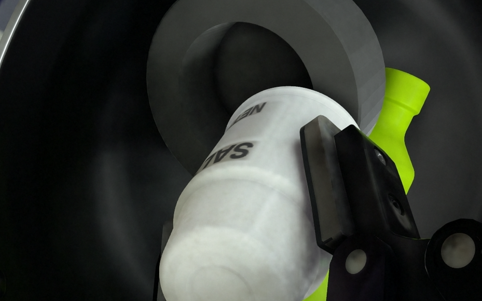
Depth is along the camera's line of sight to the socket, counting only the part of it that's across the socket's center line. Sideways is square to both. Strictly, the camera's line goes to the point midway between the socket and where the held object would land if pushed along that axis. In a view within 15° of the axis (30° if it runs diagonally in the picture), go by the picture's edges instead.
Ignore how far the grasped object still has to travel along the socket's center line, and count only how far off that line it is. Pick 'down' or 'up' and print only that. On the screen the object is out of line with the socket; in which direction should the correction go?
up
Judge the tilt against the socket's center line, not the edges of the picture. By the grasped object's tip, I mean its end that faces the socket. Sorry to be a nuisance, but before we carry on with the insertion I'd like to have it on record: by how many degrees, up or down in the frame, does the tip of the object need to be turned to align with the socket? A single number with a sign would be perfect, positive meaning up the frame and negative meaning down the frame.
-8°
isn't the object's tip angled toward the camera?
no
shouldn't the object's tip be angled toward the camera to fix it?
yes
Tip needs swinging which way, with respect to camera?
Toward the camera.
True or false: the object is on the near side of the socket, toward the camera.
True
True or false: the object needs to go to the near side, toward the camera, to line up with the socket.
False
